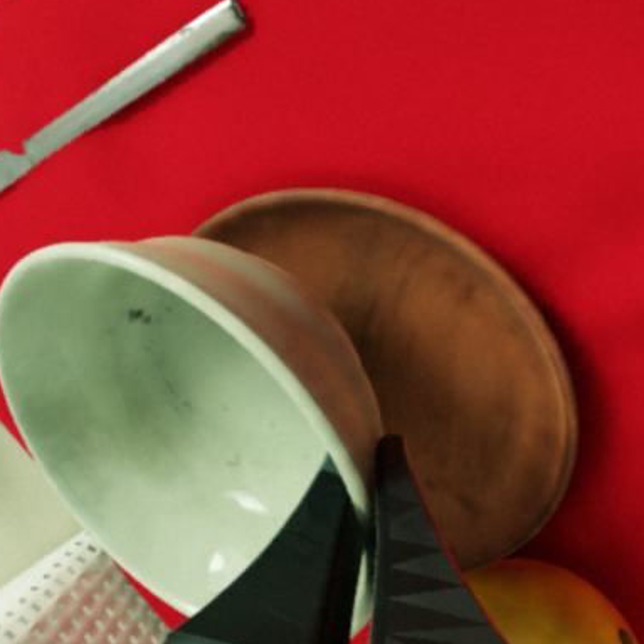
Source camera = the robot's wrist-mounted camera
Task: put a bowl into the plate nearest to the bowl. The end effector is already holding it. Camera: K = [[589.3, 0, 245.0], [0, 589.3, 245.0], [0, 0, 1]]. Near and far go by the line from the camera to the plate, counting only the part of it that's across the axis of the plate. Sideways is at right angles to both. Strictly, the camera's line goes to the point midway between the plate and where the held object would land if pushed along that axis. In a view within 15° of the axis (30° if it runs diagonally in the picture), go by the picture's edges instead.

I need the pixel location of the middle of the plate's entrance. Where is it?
(328,402)
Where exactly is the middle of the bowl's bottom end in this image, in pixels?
(249,362)
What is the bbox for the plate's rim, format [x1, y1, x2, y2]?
[152, 202, 564, 573]
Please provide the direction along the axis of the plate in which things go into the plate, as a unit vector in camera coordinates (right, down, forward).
[0.43, -0.34, 0.84]
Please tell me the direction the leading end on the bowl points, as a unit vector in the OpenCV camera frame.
[0.54, -0.41, 0.73]
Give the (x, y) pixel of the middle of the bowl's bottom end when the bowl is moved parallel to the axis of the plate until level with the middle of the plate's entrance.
(266,342)
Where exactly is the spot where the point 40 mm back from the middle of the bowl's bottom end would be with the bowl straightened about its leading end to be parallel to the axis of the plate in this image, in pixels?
(186,436)
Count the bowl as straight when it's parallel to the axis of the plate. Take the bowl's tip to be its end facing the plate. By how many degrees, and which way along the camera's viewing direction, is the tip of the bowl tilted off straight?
8.7° toward the camera
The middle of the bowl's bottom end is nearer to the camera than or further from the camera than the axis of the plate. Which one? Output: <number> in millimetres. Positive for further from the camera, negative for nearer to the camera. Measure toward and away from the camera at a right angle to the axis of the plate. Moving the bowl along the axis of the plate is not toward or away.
-5
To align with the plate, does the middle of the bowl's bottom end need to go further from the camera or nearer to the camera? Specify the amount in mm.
Further, 5 mm
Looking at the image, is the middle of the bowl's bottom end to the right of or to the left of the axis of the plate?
Left
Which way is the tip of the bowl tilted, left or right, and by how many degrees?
Right, 3.9 degrees
